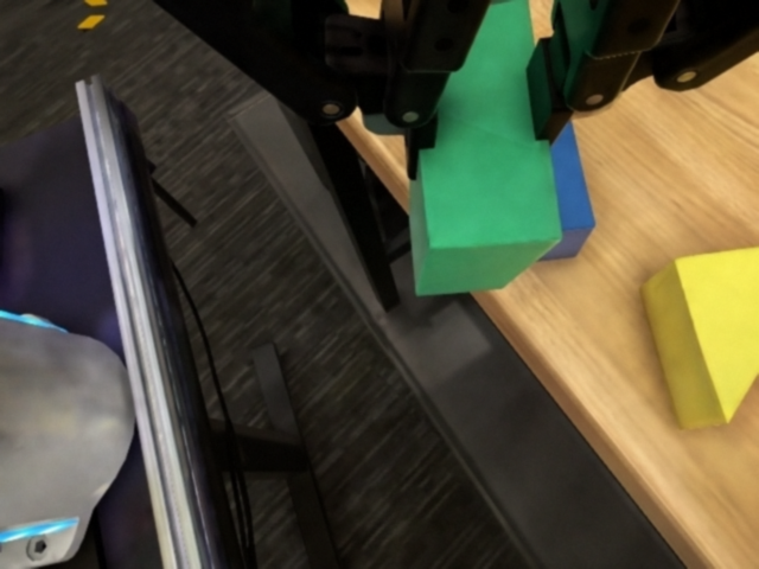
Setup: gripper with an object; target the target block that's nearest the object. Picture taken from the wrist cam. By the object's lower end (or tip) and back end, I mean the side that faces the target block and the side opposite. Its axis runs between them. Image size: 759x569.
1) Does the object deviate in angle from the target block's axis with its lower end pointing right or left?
left

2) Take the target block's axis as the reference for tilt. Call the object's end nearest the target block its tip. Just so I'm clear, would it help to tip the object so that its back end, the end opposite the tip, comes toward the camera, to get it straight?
No

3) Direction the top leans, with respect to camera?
Toward the camera.

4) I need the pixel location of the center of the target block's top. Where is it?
(505, 169)

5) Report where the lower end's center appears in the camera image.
(442, 128)

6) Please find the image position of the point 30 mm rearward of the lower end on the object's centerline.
(449, 89)

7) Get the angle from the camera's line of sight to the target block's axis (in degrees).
33.0 deg

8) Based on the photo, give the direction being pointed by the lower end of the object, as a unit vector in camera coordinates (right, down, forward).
[0.03, 0.19, 0.98]

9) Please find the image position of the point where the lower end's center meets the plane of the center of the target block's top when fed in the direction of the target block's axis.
(443, 172)

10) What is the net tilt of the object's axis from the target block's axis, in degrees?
10.5 deg
